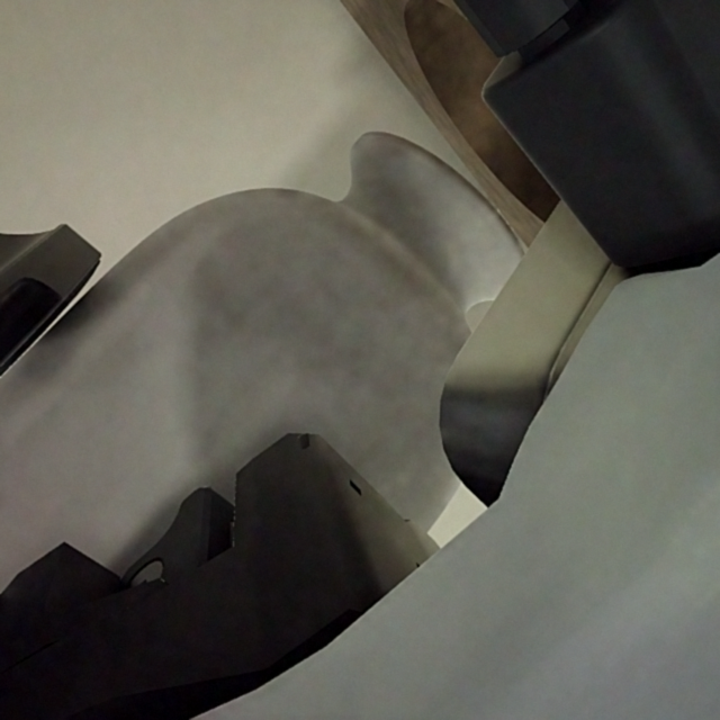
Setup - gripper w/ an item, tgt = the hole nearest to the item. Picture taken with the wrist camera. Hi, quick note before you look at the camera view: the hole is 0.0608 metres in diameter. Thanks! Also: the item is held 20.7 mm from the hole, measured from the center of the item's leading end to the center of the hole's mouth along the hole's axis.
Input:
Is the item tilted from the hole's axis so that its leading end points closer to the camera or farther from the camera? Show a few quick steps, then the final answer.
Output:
If it were straight, the item would be seen about 83° from end-on
It's seen about 69° from end-on
Its back end leans 83 - 69 = 14° closer to the camera, so its leading end points farther from the camera
=> Farther

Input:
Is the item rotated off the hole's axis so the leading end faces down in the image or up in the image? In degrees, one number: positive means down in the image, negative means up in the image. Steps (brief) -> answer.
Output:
Leading end at (439, 218)
50 mm back along its center line: (279, 399)
If it were straight, that would be at (259, 371)
The difference has a component of 30.6 px down in the image
At about 4.84 px/mm, that's 30.6 / 4.84 = 6.3 mm
Its back end leans asin(6.3 / 50) = 7° that way, so its leading end points up in the image
=> -7

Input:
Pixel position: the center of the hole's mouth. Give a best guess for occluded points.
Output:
(499, 129)

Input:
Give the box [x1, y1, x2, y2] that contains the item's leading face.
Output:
[356, 131, 529, 293]

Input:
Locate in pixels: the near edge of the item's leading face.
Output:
(474, 185)

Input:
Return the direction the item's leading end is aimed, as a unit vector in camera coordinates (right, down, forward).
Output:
[0.65, -0.75, 0.13]

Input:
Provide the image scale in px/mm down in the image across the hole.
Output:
4.9

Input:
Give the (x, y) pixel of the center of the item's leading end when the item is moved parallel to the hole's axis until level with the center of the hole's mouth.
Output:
(517, 151)

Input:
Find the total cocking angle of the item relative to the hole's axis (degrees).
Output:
16 deg
